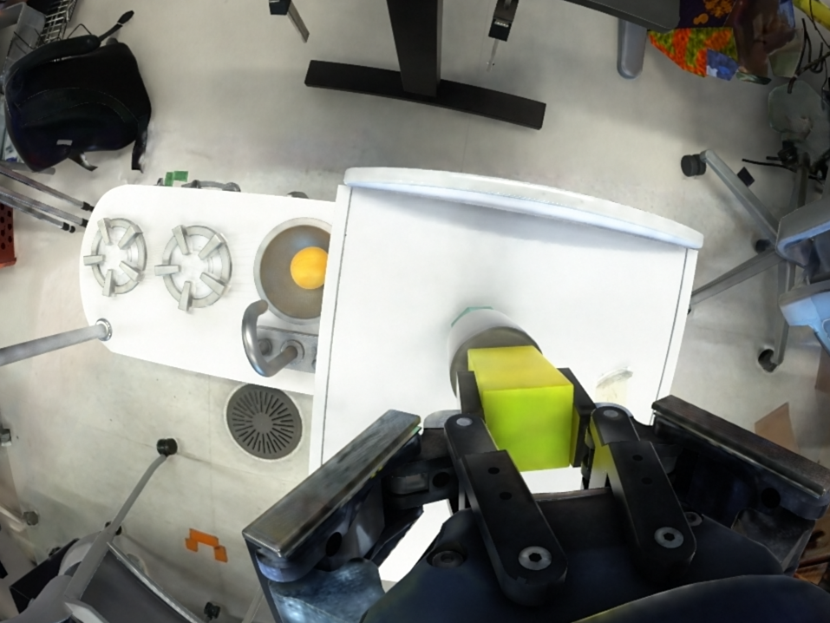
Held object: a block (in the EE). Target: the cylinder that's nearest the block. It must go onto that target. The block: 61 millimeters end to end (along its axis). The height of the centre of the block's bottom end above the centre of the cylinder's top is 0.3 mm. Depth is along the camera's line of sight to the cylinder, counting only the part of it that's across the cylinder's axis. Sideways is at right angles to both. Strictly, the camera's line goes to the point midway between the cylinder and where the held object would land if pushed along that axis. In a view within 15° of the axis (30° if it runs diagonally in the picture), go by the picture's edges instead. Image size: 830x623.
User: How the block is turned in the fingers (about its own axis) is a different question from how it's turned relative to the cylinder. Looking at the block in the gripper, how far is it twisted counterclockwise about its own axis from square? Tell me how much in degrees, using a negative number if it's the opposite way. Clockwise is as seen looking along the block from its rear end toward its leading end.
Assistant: 1

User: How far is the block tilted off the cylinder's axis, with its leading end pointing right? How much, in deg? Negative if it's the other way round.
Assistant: 0

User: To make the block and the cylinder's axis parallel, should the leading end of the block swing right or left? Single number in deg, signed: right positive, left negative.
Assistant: 0

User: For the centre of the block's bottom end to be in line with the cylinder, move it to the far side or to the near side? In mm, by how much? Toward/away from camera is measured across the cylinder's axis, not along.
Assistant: Near side, 2.0 mm

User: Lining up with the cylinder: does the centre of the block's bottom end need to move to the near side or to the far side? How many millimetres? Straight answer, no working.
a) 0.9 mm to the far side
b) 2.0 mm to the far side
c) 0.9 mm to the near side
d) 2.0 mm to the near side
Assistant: d

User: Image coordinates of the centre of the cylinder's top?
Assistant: (499, 375)

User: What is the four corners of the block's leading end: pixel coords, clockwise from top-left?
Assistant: (467, 348), (533, 345), (533, 408), (469, 412)

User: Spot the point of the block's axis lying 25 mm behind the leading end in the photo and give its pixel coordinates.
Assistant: (510, 397)

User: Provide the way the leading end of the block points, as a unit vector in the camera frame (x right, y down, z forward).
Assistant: [-0.02, -0.14, 0.99]

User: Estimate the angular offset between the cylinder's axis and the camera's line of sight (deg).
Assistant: 18°

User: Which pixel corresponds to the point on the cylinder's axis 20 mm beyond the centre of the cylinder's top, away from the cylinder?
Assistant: (506, 389)

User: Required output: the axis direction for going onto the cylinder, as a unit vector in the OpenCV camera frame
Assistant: [-0.01, -0.15, 0.99]

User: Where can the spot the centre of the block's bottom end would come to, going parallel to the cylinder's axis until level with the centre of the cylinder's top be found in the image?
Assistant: (501, 379)

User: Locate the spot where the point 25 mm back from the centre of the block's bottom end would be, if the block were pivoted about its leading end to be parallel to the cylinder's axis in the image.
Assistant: (510, 397)
